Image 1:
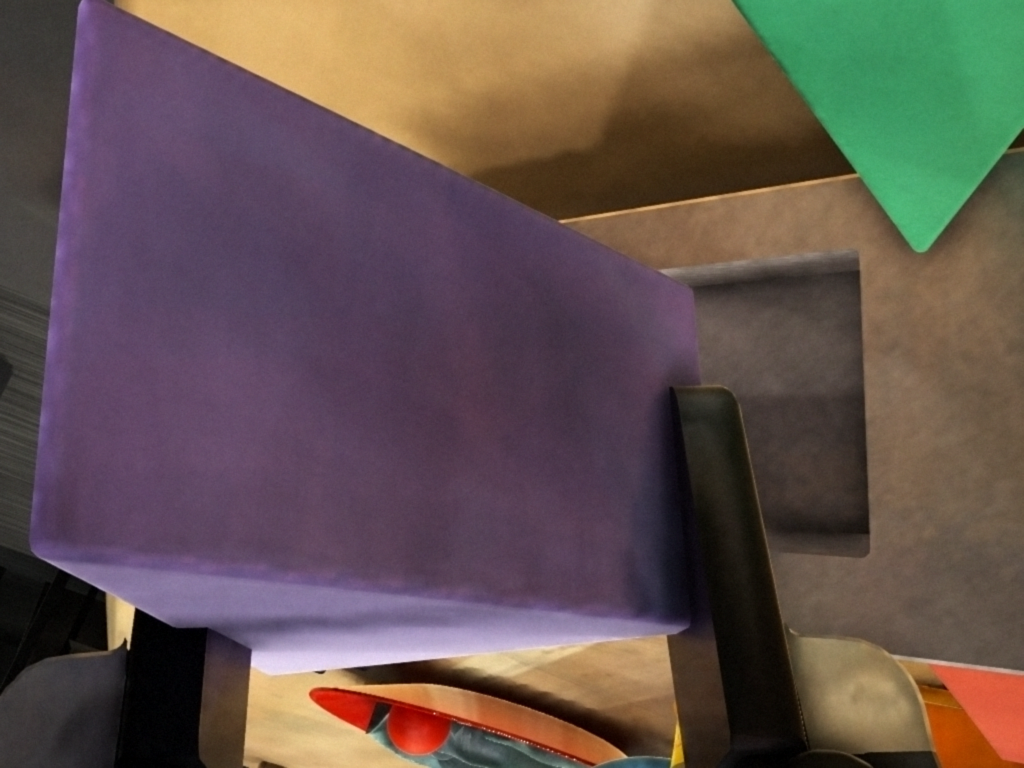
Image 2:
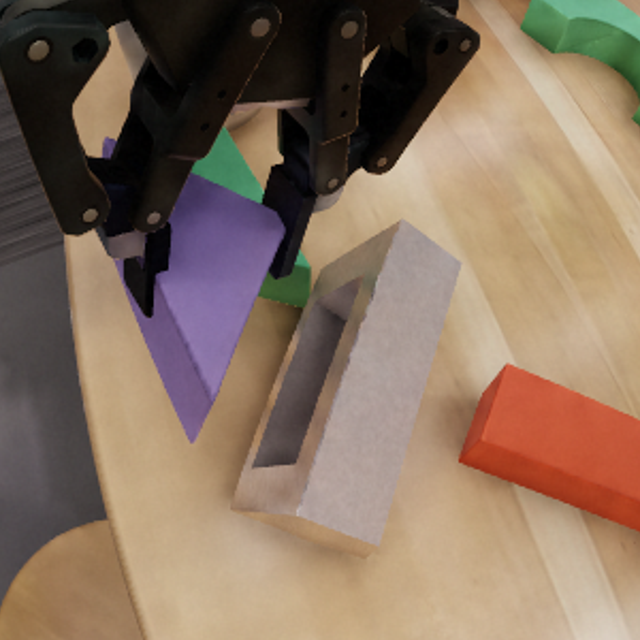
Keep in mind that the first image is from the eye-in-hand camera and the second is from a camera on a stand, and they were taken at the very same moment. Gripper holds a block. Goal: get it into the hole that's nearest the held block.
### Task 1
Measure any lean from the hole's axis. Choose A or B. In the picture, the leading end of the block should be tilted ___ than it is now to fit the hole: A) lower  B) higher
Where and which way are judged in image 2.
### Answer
A
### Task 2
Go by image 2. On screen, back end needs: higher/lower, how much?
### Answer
Higher, 5°
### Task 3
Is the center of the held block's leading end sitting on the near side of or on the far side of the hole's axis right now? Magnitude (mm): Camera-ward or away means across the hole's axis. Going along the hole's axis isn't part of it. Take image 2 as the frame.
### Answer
11.5 mm to the near side
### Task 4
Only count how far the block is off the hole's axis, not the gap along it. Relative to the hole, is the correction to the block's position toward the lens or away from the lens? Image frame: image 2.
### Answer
Away from the lens
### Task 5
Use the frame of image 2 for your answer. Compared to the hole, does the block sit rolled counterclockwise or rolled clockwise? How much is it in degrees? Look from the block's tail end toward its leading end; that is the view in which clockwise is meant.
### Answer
11° counterclockwise
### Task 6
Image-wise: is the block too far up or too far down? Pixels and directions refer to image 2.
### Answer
Too far up
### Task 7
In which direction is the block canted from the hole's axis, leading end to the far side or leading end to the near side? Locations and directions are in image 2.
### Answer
Near side
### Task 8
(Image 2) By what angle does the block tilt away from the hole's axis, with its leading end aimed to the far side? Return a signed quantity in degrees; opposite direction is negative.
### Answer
-11
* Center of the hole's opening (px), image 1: (619, 407)
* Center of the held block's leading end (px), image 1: (459, 503)
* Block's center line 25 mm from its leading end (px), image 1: (305, 475)
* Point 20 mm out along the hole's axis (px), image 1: (531, 410)
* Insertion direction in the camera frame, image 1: [0.66, 0.00, 0.75]
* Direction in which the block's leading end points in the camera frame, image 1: [0.66, 0.20, 0.73]
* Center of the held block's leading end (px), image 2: (241, 328)
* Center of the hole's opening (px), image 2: (305, 371)
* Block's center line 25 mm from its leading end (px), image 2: (174, 298)
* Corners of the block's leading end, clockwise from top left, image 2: (293, 218), (215, 401), (193, 445), (260, 278)
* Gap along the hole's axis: 32.3 mm
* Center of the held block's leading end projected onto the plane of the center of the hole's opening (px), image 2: (318, 370)
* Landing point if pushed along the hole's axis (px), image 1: (610, 486)
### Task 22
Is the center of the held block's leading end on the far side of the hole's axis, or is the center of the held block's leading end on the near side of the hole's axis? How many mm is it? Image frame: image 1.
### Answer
2.8 mm to the far side
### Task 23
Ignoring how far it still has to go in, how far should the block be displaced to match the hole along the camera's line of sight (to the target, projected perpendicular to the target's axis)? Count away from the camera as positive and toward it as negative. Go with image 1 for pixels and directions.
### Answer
-2.8 mm
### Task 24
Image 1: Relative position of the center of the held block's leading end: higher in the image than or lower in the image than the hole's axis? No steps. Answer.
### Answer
Lower
